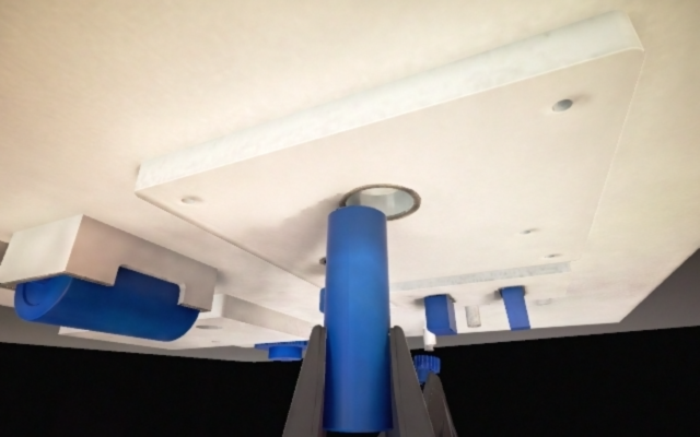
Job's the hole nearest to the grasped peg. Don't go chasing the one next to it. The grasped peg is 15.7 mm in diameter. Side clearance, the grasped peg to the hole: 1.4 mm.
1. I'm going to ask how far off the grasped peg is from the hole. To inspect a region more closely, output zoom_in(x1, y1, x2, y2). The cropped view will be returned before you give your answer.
zoom_in(210, 127, 520, 437)
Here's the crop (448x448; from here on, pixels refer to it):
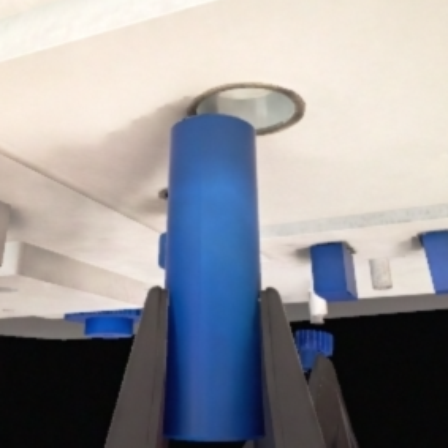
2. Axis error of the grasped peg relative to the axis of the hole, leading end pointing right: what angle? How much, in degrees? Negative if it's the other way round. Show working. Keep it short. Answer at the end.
Leading end at (212, 131)
30 mm back along its center line: (212, 300)
If it were straight, that would be at (214, 300)
The difference has a component of 1.2 px left
At about 6.24 px/mm, that's 1.2 / 6.24 = 0.2 mm
Its tail end leans asin(0.2 / 30) = 0° that way
Answer: 0
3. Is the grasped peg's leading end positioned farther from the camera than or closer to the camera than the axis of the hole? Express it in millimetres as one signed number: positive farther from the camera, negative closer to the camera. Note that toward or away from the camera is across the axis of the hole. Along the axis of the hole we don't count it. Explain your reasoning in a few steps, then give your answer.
Leading end at (212, 131), hole at (245, 112)
Gap along the axis ≈ 4.8 mm
Pushed straight in, it lands at (212, 108)
Its miss has a component of 4.7 px closer to the camera
Scale that way ≈ 2.45 px/mm
Offset = 4.7 / 2.45 = 1.9 mm
Answer: -1.9
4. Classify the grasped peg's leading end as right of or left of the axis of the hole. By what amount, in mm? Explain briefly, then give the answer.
Leading end at (212, 131), hole at (245, 112)
Gap along the axis ≈ 4.8 mm
Pushed straight in, it lands at (212, 108)
Its miss has a component of 32.9 px left
Scale that way ≈ 5.32 px/mm
Offset = 32.9 / 5.32 = 6.2 mm
Answer: 6.2 mm left
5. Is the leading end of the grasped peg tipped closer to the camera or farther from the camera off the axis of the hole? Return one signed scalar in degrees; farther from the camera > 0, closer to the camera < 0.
-1
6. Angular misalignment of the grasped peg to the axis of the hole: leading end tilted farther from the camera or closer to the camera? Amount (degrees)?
1° closer
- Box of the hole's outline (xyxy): [196, 88, 295, 132]
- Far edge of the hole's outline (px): (244, 133)
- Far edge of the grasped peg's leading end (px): (214, 148)
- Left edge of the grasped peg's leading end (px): (170, 132)
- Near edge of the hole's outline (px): (246, 87)
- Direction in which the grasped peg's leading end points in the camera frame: [0.01, -0.91, 0.42]
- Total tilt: 1°
